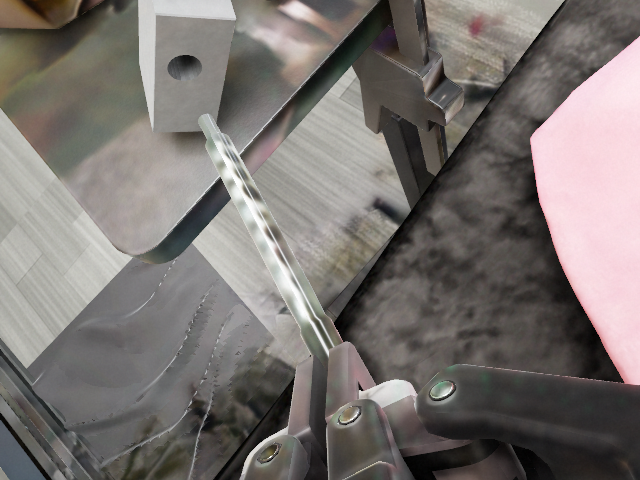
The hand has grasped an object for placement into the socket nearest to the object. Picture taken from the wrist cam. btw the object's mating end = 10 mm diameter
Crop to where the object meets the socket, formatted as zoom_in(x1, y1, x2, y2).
zoom_in(150, 30, 330, 210)
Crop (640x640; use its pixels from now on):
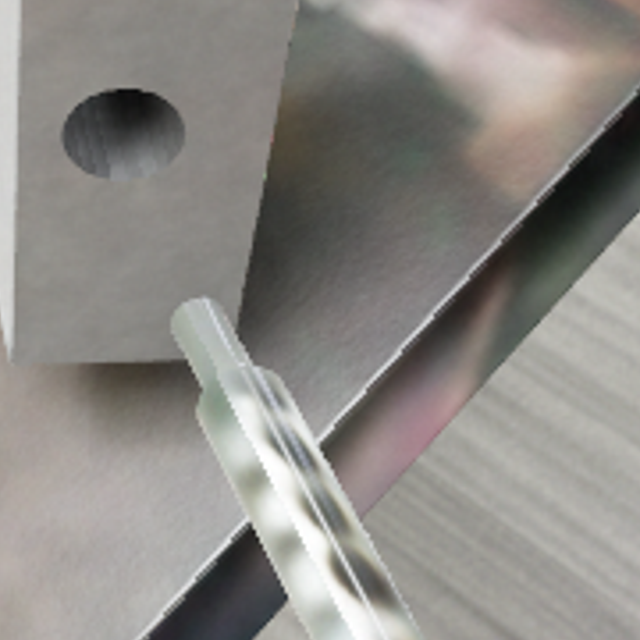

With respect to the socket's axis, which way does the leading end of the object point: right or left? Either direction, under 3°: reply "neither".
Left

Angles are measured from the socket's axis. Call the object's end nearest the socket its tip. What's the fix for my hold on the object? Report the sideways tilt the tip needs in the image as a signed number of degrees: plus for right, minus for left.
10.7°

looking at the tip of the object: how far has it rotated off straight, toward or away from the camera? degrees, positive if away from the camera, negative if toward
+3.3°
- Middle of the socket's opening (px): (124, 135)
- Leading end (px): (196, 318)
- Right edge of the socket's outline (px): (184, 125)
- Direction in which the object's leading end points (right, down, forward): [-0.46, -0.79, 0.39]
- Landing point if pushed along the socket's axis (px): (149, 130)
